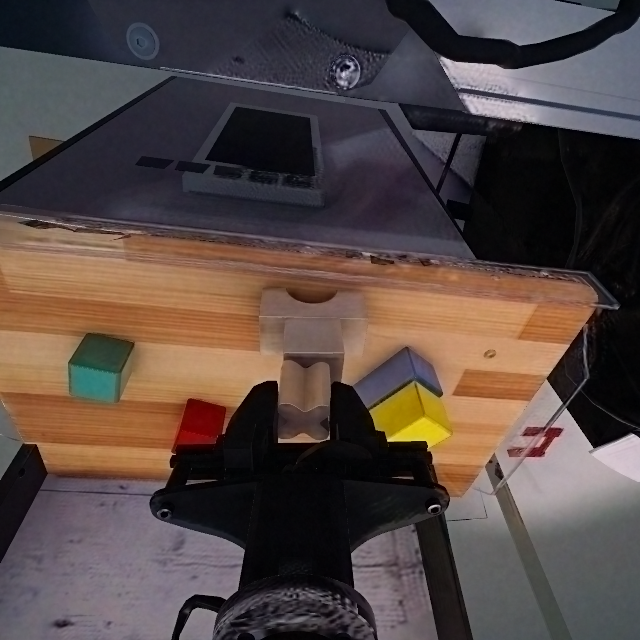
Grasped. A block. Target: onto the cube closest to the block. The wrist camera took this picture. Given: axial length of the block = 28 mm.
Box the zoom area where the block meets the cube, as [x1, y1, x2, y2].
[240, 300, 380, 440]
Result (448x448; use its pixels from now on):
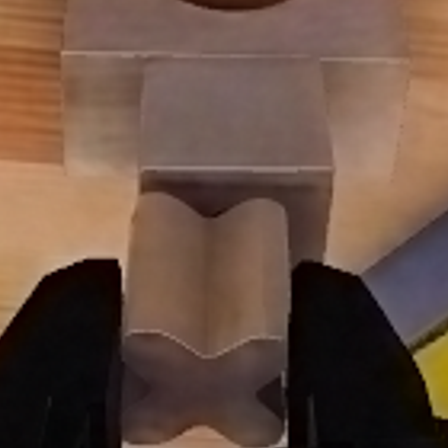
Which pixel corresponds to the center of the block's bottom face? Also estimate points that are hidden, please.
(206, 251)
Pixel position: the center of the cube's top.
(234, 237)
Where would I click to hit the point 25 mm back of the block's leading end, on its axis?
(204, 377)
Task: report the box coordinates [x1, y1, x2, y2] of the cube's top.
[137, 168, 338, 300]
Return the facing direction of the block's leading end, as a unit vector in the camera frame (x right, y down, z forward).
[-0.02, -0.59, 0.81]
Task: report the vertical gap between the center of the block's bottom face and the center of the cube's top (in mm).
3.3 mm
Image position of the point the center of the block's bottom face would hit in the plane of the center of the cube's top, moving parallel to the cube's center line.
(206, 236)
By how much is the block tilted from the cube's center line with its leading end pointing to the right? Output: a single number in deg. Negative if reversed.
+0.9
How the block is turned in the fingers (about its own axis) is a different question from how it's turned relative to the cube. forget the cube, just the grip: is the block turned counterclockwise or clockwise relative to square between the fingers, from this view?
clockwise
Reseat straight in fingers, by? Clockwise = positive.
-4.1°
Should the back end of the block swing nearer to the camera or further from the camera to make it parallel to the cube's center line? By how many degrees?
further, 2.1°
